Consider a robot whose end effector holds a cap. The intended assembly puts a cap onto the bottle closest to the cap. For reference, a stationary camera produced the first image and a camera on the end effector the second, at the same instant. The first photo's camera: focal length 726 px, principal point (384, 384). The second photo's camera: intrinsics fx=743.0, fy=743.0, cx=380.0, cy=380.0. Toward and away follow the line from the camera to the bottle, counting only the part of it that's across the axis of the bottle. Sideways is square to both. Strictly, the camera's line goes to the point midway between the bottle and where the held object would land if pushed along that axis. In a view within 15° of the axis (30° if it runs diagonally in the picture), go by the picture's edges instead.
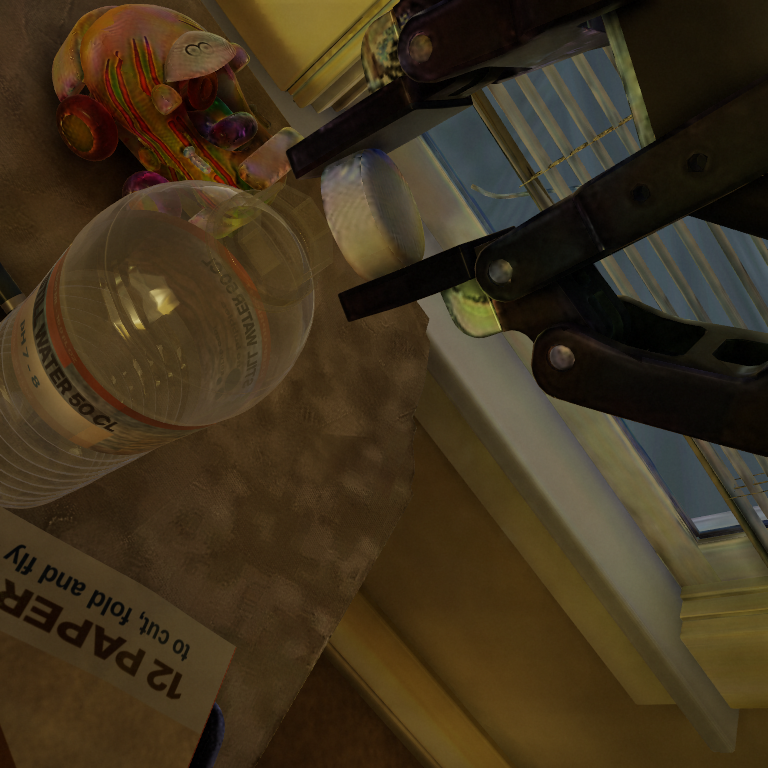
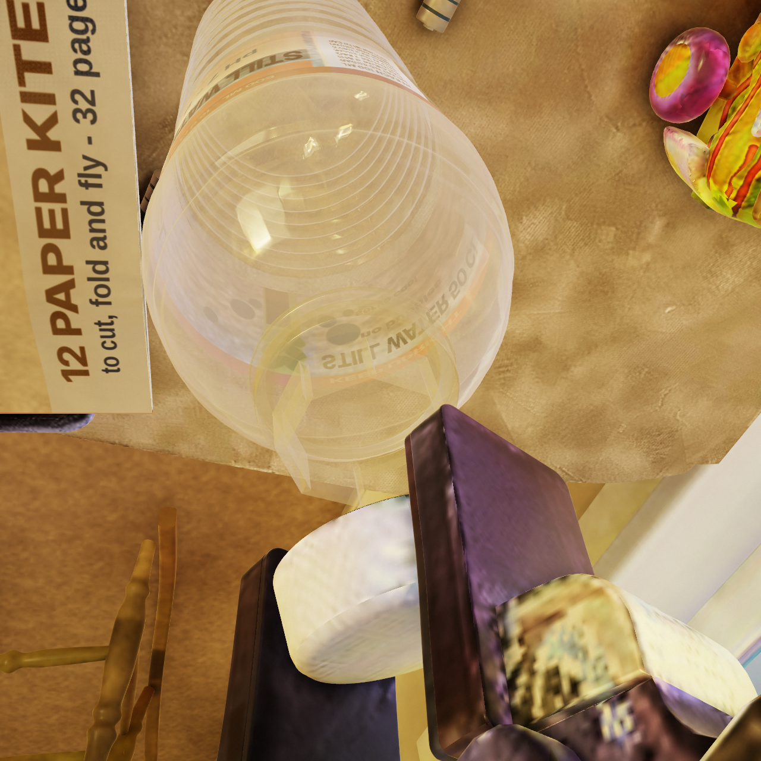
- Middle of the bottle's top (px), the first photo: (296, 229)
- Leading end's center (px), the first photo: (356, 223)
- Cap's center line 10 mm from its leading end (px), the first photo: (394, 207)
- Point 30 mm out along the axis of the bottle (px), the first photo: (386, 164)
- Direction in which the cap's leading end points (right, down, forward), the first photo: [-0.86, 0.27, 0.42]
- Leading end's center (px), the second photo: (388, 554)
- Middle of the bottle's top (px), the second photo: (367, 443)
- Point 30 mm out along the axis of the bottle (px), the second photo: (409, 644)
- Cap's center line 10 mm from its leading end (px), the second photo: (413, 630)
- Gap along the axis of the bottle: 0.0120 m
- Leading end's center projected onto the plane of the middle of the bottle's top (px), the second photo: (374, 486)
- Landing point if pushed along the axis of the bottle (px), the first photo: (322, 246)

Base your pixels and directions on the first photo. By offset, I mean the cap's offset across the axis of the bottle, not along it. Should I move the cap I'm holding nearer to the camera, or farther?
I should move it nearer.

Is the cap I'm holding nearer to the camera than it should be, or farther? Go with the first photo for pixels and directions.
It's farther than it should be.

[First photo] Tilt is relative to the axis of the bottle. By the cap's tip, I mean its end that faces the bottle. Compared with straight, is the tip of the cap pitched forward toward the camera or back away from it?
The tip is pitched forward toward the camera.
